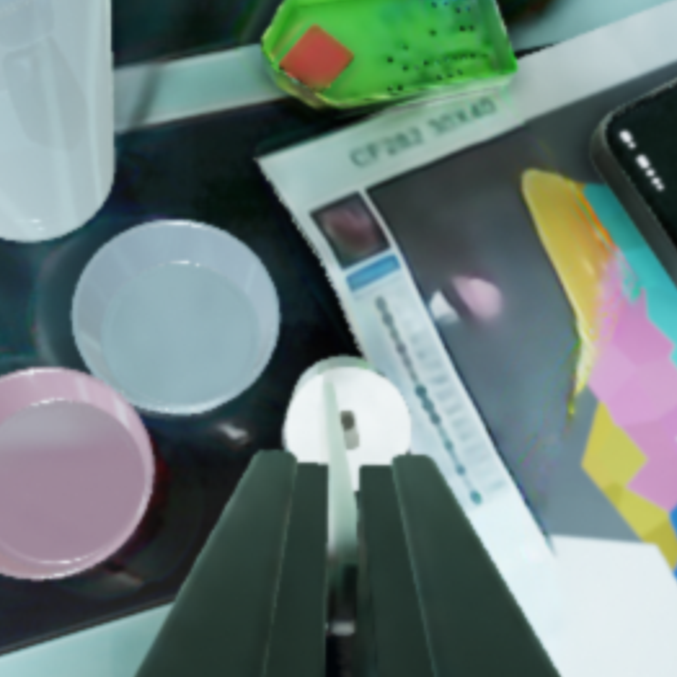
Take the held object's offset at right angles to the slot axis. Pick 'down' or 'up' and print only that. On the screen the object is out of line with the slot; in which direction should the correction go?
down
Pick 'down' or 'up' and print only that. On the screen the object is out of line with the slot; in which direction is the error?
up
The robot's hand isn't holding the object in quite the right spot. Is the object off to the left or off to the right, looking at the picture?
It's off to the left.
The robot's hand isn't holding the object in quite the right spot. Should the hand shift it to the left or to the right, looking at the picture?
It should shift it to the right.
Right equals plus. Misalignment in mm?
-5.1 mm
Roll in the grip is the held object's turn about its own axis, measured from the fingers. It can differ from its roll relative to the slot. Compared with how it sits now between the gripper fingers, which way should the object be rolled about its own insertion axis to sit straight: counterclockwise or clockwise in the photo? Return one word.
counterclockwise
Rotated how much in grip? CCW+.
-7°
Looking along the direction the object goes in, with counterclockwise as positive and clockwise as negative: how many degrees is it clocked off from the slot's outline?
-17°
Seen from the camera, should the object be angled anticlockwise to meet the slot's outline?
Yes
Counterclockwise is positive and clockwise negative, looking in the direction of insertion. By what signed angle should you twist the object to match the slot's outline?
+17°
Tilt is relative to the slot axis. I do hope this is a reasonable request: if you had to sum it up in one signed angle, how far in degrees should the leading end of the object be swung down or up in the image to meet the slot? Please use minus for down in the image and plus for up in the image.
-3°
